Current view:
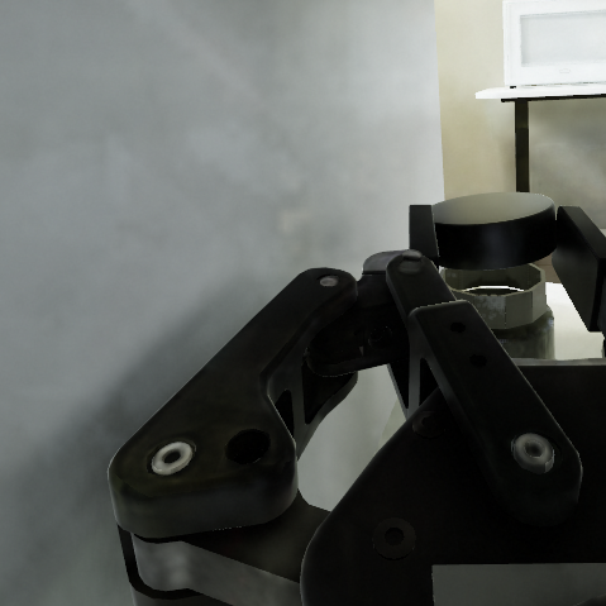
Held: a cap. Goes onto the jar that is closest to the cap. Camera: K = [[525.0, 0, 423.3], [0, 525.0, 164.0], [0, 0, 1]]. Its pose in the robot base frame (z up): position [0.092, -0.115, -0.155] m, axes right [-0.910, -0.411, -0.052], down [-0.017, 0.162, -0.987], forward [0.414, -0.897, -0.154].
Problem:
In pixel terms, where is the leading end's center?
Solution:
(490, 248)
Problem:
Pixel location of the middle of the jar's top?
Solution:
(491, 275)
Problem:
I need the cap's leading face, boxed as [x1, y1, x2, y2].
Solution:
[424, 229, 558, 271]
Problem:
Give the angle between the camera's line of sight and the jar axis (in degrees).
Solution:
69°
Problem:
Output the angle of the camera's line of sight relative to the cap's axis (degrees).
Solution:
72°
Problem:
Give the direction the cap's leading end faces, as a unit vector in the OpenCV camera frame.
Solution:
[0.13, 0.98, 0.14]
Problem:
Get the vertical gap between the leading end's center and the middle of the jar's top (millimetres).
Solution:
13.2 mm
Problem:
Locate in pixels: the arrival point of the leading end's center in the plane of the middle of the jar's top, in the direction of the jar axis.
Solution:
(491, 285)
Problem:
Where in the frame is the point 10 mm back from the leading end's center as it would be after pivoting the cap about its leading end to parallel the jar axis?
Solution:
(489, 219)
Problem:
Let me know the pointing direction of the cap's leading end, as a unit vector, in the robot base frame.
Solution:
[-0.07, -0.02, -1.00]
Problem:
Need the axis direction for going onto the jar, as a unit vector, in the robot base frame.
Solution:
[0.00, 0.00, -1.00]
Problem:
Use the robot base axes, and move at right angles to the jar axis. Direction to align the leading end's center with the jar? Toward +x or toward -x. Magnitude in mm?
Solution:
+x, 2.9 mm
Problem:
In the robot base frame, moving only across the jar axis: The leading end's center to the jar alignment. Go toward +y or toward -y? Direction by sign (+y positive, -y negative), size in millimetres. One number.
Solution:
-9.4
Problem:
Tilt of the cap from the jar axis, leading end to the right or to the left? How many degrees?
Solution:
Right, 4°
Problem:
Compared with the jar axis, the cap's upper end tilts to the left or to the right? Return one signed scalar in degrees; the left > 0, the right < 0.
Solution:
+4
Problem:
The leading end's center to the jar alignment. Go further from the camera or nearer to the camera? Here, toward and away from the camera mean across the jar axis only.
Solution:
Further
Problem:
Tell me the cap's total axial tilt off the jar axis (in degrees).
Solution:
4°
